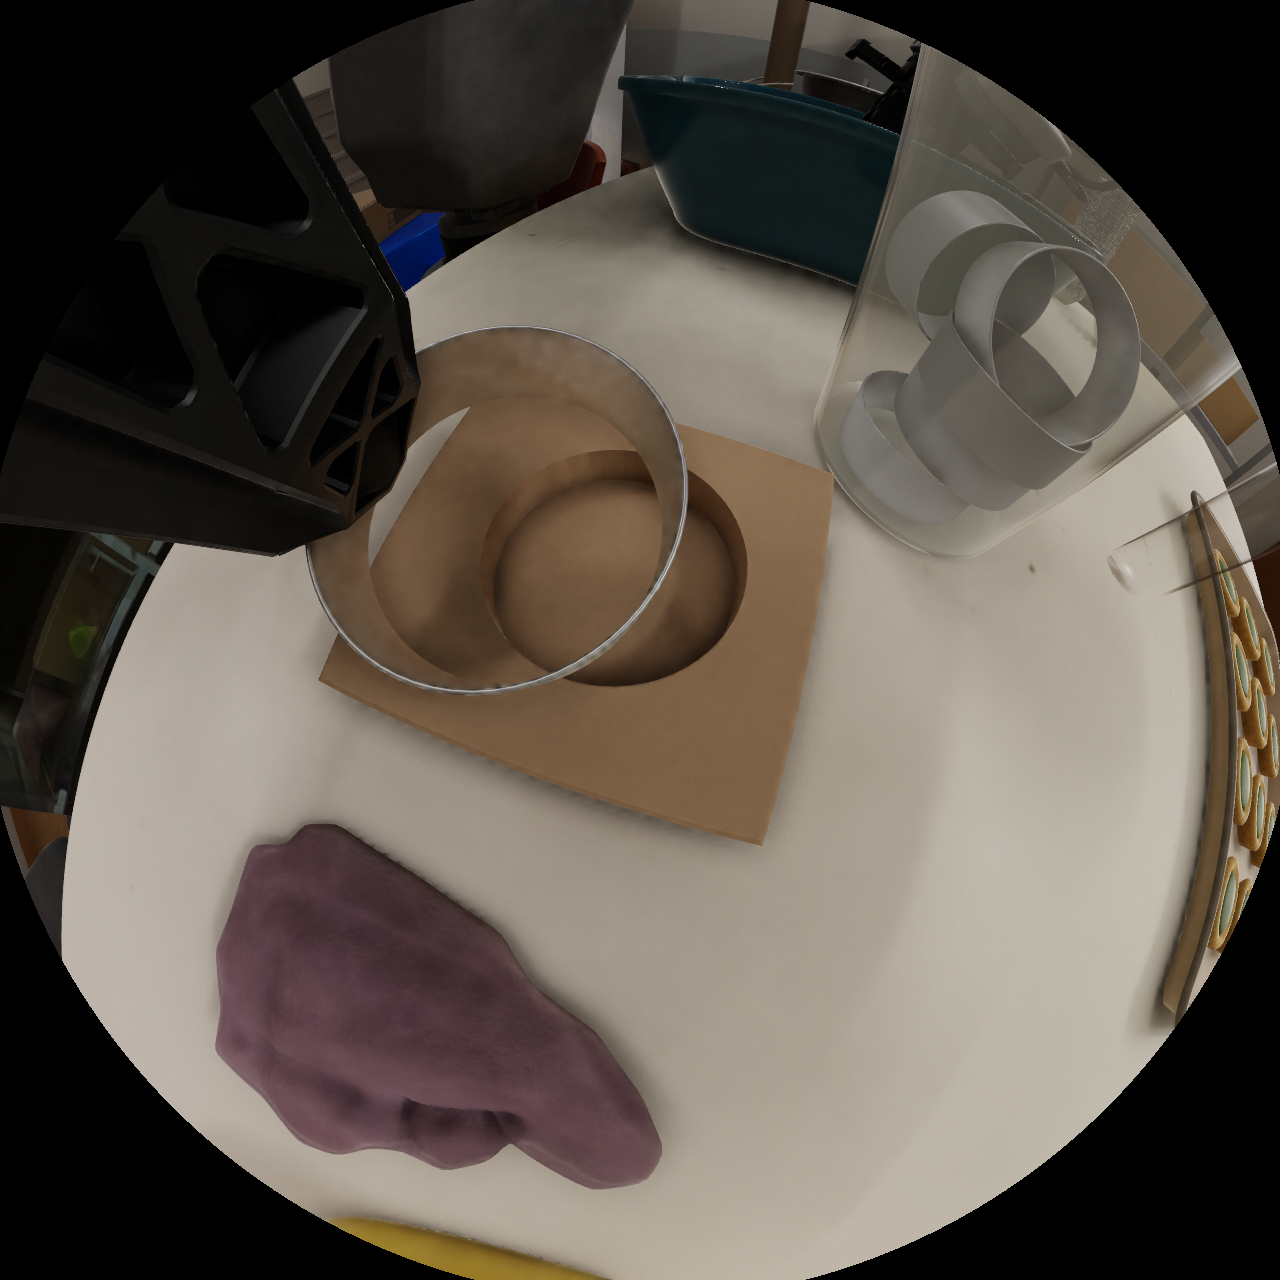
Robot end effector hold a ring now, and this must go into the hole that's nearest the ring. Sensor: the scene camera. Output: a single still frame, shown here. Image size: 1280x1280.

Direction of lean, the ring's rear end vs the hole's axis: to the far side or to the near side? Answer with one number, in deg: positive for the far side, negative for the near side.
-15

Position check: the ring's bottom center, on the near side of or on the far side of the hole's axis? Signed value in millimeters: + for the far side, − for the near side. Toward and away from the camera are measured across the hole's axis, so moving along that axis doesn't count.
-1

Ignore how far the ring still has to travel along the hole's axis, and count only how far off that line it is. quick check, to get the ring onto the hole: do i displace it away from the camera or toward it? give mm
away from the camera, 1 mm
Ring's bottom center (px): (506, 526)
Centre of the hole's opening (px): (613, 551)
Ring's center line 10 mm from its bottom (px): (491, 503)
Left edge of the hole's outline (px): (480, 580)
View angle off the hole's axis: 29 degrees
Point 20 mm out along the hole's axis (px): (612, 485)
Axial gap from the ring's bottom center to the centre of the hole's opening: 17 mm
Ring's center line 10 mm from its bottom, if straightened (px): (490, 486)
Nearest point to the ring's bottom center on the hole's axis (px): (612, 496)
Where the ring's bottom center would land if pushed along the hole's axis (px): (527, 577)
